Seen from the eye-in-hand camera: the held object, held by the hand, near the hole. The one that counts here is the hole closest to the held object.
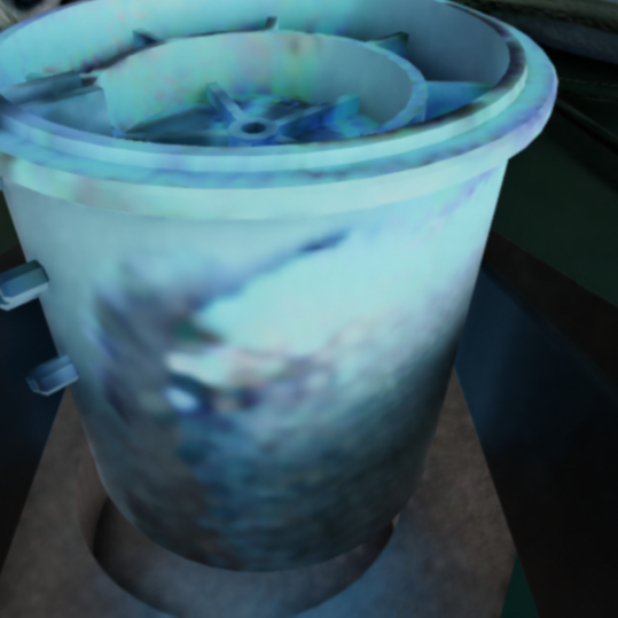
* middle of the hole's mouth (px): (241, 454)
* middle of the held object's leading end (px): (262, 400)
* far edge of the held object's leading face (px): (255, 291)
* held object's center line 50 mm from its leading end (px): (251, 83)
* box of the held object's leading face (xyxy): [92, 291, 432, 574]
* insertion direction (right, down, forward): [0.01, 0.87, 0.50]
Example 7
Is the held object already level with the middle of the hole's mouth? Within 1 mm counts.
no
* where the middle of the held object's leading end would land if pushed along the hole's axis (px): (263, 474)
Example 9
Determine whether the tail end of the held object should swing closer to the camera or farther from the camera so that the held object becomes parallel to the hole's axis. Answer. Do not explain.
farther
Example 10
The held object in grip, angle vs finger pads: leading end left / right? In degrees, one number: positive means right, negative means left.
0
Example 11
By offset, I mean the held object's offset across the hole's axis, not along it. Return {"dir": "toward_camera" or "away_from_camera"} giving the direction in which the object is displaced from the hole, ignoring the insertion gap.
{"dir": "toward_camera"}
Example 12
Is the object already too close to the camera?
Yes
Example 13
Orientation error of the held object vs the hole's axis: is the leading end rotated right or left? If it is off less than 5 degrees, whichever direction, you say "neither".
neither
